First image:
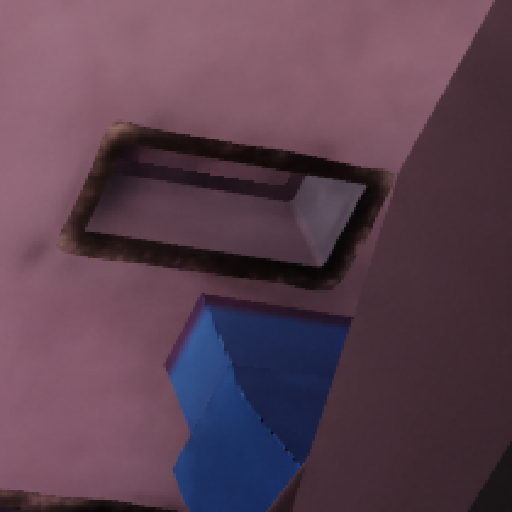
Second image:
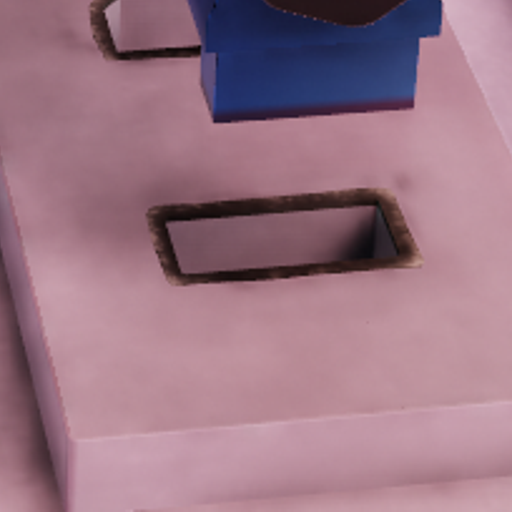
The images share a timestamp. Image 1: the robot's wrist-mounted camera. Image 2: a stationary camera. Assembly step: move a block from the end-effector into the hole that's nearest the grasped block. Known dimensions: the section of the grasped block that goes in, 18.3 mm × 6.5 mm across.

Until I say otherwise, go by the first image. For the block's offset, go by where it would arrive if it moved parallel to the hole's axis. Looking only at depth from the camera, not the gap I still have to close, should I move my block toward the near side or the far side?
Toward the far side.
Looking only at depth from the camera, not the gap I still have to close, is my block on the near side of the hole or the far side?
It's on the near side.
